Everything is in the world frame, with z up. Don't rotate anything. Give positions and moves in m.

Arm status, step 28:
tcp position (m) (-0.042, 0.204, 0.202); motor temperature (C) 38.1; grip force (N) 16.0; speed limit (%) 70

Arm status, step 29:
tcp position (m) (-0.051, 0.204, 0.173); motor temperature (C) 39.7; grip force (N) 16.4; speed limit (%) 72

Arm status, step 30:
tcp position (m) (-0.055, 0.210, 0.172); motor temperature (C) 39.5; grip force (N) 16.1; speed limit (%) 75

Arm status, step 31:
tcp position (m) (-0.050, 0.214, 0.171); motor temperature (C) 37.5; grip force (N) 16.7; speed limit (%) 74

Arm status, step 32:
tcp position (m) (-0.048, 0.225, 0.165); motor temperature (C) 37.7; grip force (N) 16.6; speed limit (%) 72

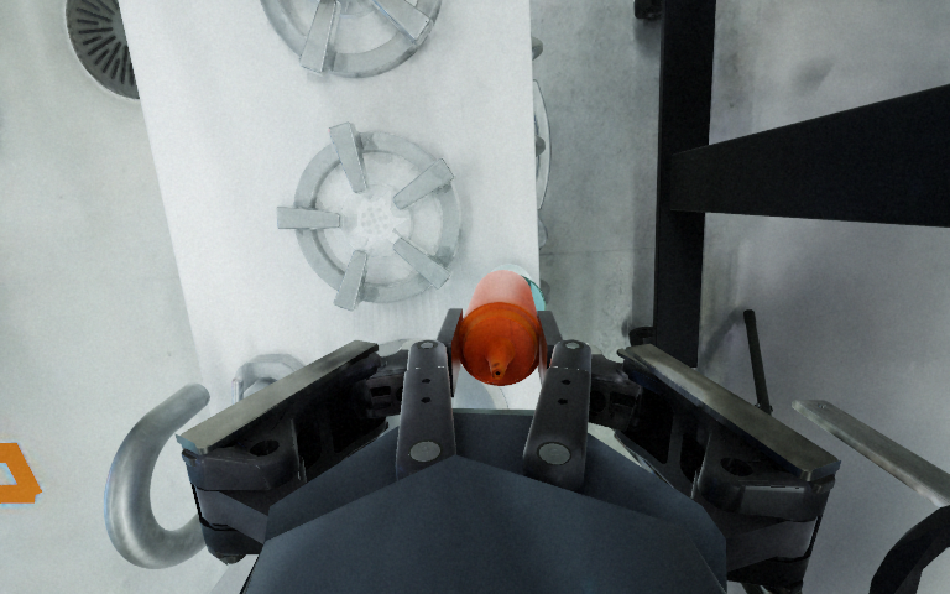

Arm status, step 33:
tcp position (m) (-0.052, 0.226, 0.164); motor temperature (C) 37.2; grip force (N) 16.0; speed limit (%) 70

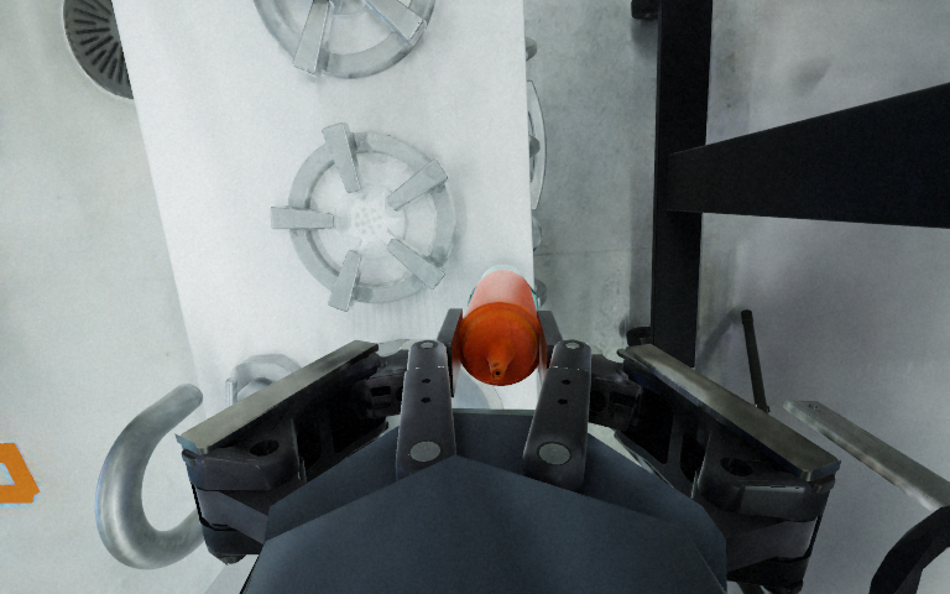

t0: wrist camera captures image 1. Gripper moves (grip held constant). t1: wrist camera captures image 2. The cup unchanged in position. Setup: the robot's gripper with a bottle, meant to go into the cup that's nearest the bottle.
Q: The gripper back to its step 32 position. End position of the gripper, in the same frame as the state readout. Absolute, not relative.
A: (-0.048, 0.225, 0.165)
